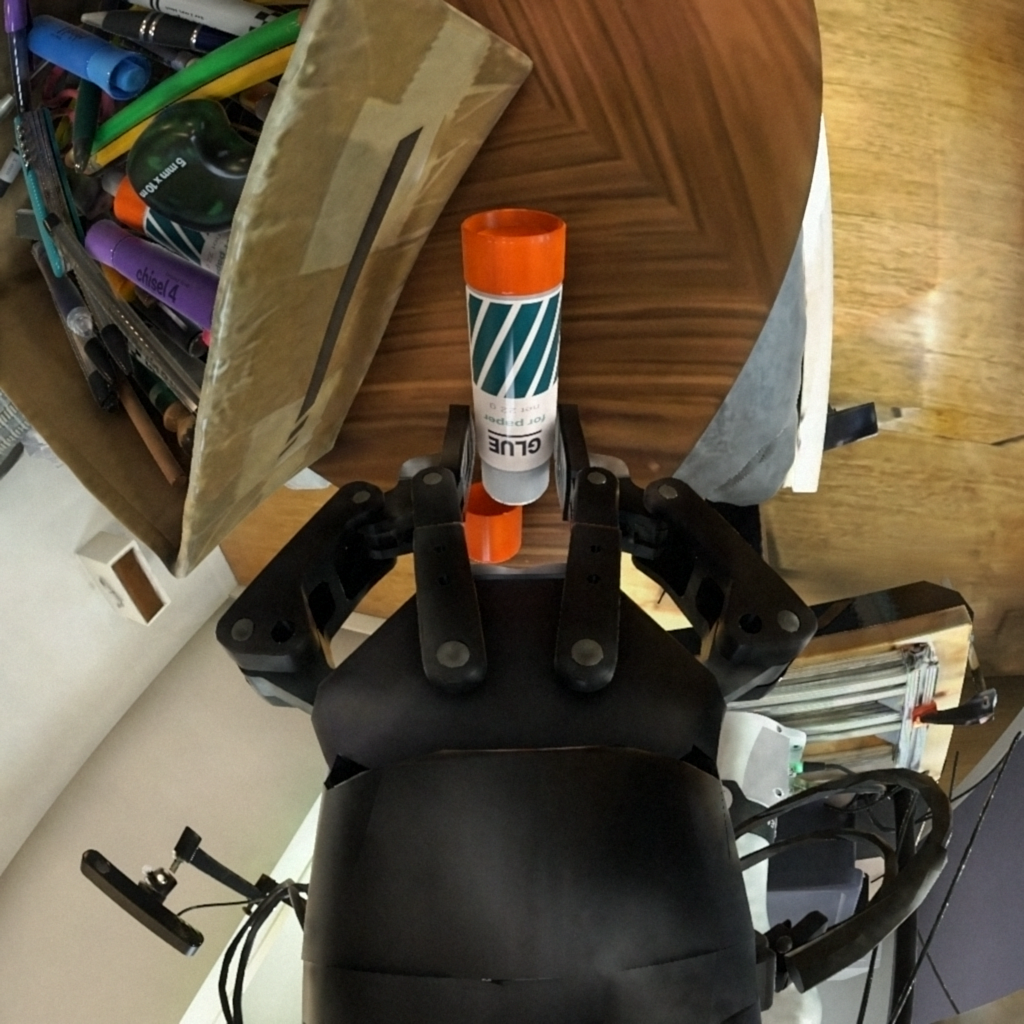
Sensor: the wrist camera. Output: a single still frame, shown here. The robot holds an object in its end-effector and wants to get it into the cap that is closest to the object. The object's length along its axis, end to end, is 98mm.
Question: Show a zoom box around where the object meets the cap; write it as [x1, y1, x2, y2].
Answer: [320, 190, 720, 590]
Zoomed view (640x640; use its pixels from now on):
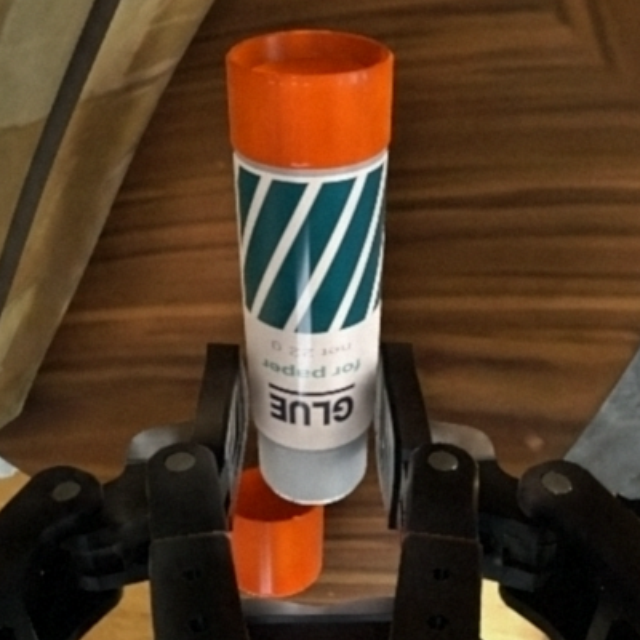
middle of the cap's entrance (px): (271, 492)
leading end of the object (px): (313, 471)
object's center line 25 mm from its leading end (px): (312, 388)
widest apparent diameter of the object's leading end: 96 px
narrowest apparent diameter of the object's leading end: 69 px
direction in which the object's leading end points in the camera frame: [0.01, 0.67, 0.75]
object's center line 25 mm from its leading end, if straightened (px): (313, 374)
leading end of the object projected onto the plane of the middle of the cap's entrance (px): (312, 531)
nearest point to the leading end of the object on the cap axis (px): (269, 435)
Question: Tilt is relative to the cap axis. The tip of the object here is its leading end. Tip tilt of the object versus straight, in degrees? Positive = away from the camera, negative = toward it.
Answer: +12.8°
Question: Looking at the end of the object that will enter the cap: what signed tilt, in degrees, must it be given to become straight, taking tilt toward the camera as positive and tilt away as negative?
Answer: 12.8°
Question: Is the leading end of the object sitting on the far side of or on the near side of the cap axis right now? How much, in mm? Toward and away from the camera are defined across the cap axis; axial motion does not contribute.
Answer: near side, 17.2 mm
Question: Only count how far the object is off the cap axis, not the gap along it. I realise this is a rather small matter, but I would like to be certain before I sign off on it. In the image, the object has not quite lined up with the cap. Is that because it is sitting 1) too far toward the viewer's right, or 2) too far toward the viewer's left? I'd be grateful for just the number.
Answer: 1
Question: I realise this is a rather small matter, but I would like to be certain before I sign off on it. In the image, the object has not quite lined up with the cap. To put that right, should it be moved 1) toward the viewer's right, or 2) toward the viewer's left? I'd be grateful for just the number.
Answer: 2
